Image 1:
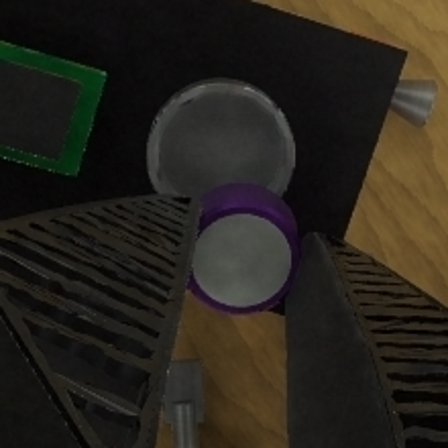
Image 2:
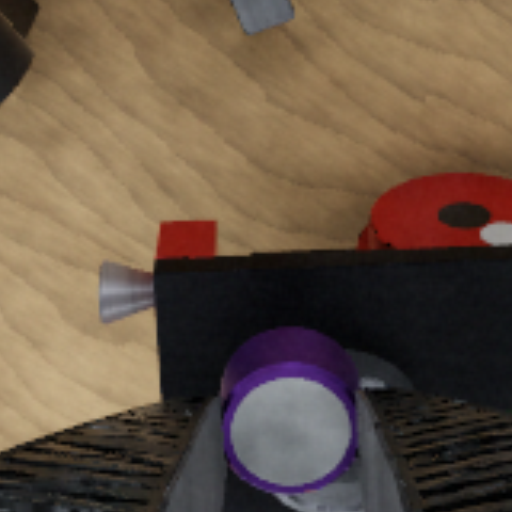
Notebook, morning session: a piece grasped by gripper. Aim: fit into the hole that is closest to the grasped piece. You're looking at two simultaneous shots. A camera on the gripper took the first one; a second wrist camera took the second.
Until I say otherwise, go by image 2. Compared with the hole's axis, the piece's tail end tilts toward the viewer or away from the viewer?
Toward
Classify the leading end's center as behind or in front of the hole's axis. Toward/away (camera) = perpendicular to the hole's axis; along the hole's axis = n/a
In front
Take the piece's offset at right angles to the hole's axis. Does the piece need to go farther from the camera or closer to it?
Farther from the camera, by 11.0 mm.
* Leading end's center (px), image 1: [239, 236]
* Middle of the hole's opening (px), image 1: [221, 156]
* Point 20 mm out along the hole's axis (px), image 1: [225, 187]
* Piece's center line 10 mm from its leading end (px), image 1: [241, 261]
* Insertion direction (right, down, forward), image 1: [-0.10, -0.21, 0.97]
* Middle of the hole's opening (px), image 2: [340, 448]
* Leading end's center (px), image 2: [290, 388]
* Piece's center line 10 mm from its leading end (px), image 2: [290, 432]
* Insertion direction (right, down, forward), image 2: [-0.04, -0.30, 0.95]
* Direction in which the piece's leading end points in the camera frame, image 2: [-0.03, -0.22, 0.98]
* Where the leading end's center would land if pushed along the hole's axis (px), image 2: [290, 380]
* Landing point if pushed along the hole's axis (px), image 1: [239, 233]
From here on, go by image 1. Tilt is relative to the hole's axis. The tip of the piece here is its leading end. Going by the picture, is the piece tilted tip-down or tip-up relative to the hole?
tip-up
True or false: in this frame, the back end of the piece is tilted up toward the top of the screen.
False
